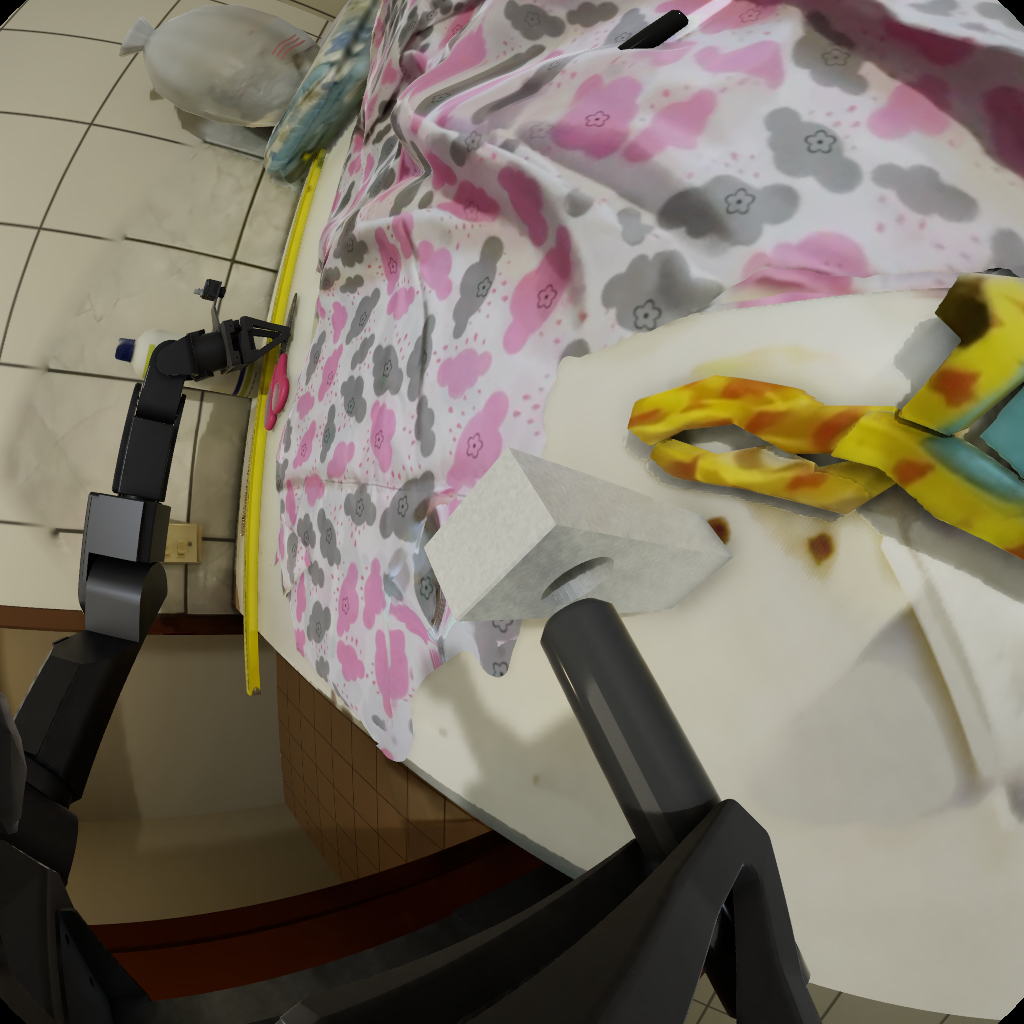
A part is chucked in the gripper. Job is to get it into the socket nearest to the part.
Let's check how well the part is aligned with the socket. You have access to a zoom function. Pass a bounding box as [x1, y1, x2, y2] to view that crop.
[450, 410, 910, 870]
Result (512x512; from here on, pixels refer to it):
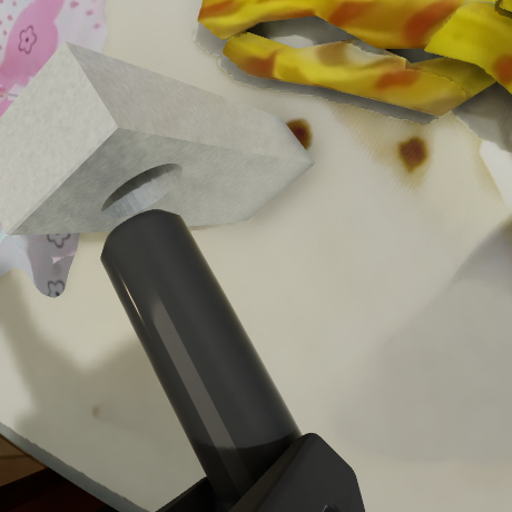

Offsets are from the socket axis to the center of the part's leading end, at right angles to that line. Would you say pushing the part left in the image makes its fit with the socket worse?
Yes

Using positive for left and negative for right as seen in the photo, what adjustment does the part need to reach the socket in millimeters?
-5 mm

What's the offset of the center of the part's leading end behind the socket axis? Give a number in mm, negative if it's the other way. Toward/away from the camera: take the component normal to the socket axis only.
-4

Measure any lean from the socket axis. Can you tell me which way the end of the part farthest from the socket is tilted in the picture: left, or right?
Left

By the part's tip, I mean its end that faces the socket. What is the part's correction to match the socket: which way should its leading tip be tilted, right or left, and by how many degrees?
Left, 2 degrees

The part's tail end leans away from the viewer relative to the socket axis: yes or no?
No

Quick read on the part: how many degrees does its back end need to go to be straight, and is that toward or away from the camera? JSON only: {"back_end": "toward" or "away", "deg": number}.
{"back_end": "away", "deg": 3}
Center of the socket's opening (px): (142, 192)
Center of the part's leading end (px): (135, 228)
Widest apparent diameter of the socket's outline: 93 px
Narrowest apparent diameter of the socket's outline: 33 px
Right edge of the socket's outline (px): (182, 168)
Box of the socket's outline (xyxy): [101, 163, 182, 218]
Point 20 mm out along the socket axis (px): (187, 268)
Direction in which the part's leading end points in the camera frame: [-0.38, -0.73, 0.56]
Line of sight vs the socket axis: 69°
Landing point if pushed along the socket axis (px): (119, 199)
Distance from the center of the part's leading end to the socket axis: 6 mm
